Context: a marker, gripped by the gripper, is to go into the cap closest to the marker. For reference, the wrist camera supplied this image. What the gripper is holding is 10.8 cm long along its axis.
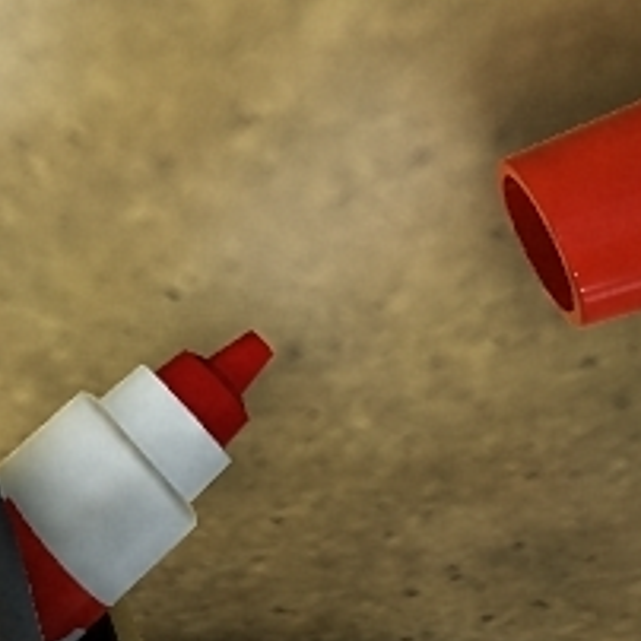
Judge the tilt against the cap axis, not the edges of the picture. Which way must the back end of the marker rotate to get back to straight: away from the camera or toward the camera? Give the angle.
Away from the camera, 17°
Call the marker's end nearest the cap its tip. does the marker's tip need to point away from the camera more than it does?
no
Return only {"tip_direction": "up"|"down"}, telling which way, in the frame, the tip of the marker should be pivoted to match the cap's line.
{"tip_direction": "down"}
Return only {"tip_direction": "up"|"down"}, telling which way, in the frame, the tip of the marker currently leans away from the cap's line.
{"tip_direction": "up"}
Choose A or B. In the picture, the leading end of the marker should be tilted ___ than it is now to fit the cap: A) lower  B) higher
A
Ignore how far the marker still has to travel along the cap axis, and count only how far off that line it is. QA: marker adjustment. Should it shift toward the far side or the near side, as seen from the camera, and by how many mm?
Far side, 2 mm
